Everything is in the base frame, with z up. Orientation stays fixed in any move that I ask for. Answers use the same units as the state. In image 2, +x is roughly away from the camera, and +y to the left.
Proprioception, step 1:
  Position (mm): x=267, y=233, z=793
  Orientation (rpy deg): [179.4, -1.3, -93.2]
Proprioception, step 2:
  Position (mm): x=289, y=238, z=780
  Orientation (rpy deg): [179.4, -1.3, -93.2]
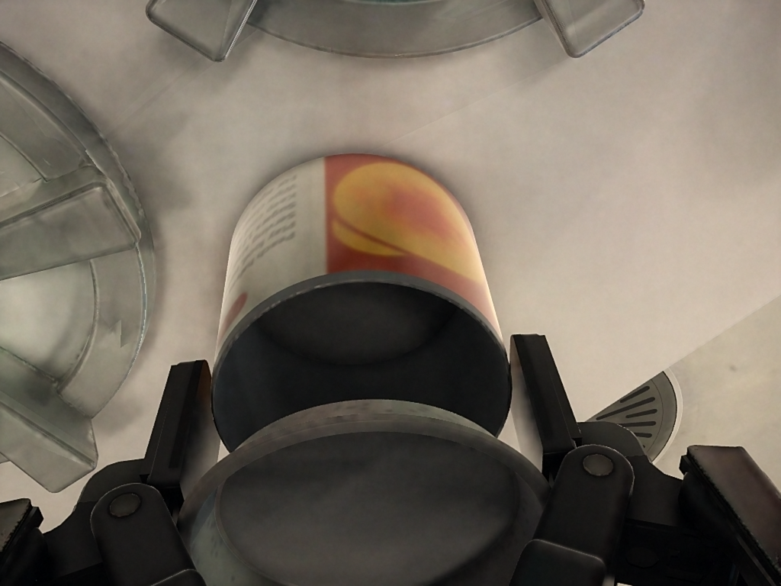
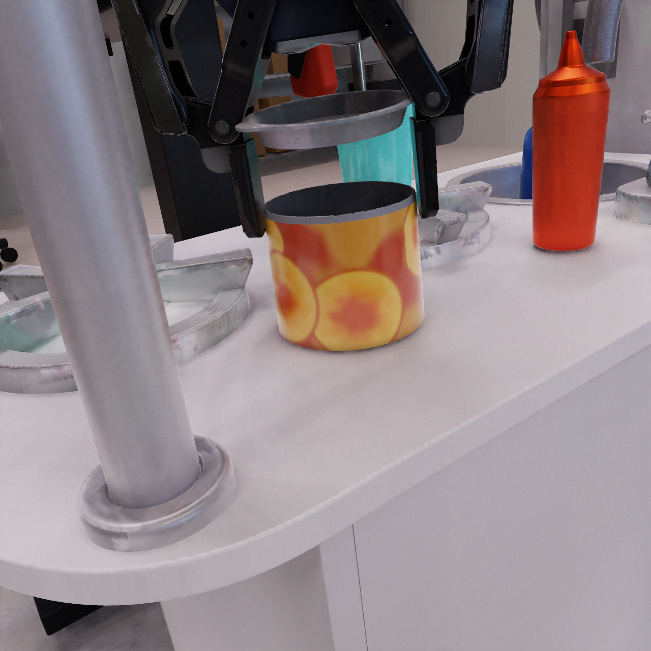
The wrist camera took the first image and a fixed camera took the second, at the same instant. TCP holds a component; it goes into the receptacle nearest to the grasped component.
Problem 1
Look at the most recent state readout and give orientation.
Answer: [179.4, -1.3, -93.2]

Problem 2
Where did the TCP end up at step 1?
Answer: x=267, y=233, z=793
